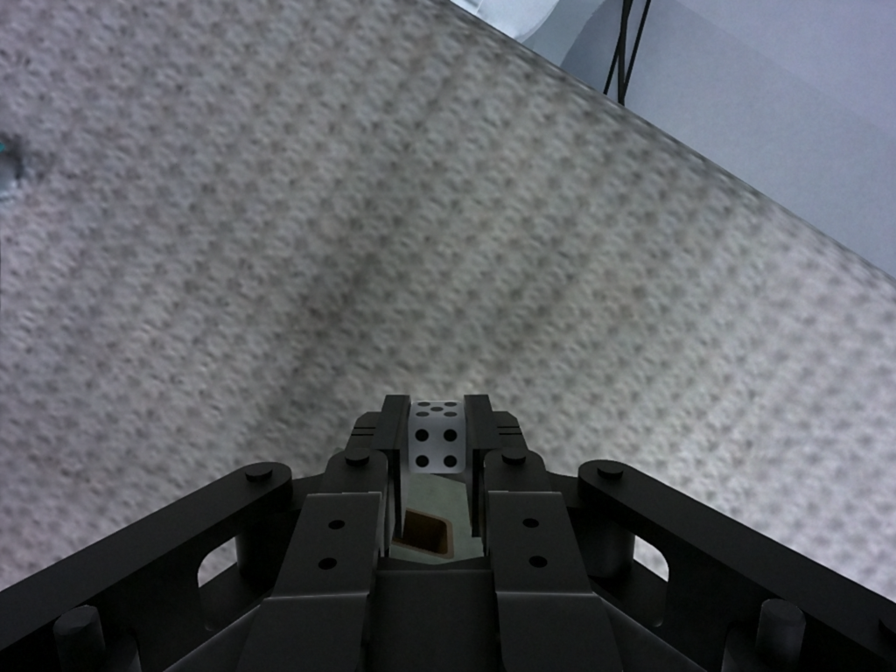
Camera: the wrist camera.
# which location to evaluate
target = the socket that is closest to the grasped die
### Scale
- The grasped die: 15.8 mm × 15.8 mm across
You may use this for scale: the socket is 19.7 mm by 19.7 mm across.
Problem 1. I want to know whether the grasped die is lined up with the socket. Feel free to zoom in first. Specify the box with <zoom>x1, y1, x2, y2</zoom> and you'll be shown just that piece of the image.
<zoom>290, 380, 540, 630</zoom>
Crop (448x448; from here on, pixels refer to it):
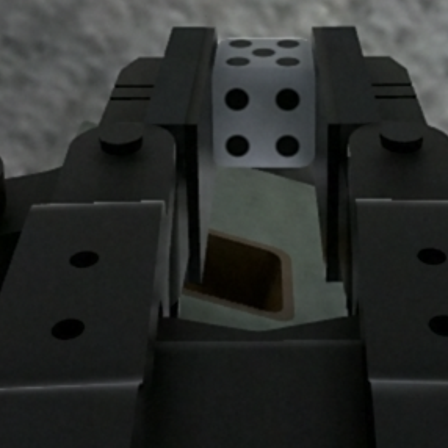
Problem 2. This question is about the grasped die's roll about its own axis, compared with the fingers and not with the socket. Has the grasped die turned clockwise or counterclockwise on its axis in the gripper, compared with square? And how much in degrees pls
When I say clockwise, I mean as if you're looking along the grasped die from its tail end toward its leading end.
1° clockwise
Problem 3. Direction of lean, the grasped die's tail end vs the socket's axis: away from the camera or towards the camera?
Towards
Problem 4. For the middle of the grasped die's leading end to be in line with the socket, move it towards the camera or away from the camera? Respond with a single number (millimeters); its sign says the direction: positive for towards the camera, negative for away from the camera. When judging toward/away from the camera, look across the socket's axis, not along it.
0
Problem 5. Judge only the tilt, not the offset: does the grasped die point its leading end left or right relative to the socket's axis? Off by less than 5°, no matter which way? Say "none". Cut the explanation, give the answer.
Right
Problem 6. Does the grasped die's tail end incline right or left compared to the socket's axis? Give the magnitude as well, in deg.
17° left
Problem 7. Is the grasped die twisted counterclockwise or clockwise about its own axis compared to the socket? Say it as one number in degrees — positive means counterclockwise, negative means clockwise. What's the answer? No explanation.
-1
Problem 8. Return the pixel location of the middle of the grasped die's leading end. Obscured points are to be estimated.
[264, 147]
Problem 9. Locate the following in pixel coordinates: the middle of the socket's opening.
[223, 266]
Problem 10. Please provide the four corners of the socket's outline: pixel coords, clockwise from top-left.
[169, 222], [281, 253], [283, 316], [157, 281]
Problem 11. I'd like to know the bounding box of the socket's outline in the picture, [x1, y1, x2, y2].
[157, 222, 283, 316]
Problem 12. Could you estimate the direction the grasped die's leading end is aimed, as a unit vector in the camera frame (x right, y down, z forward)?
[0.00, 0.97, 0.24]
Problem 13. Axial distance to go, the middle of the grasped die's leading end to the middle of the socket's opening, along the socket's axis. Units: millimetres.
21 mm
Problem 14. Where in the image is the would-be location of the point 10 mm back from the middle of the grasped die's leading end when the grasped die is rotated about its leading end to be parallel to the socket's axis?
[283, 88]
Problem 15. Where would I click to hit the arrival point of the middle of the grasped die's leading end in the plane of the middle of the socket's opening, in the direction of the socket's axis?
[225, 267]
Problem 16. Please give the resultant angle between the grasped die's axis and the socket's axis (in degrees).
18
